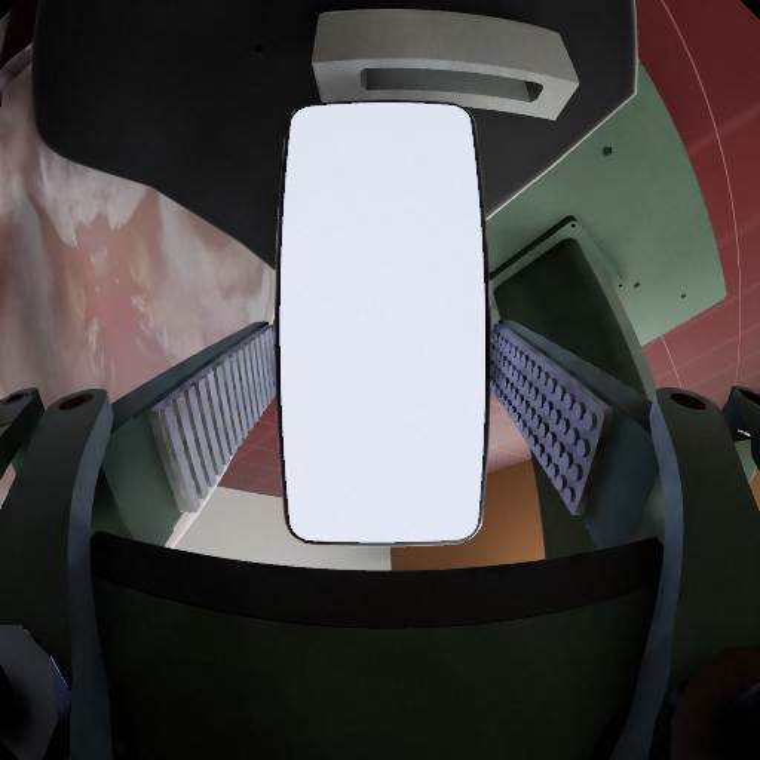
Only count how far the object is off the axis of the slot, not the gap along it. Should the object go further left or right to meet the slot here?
right

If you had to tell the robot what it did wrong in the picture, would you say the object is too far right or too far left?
I'd say it's too far left.

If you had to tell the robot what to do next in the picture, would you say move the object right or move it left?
I'd say move it right.

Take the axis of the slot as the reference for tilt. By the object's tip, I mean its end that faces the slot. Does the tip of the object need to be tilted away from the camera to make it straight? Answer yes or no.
yes
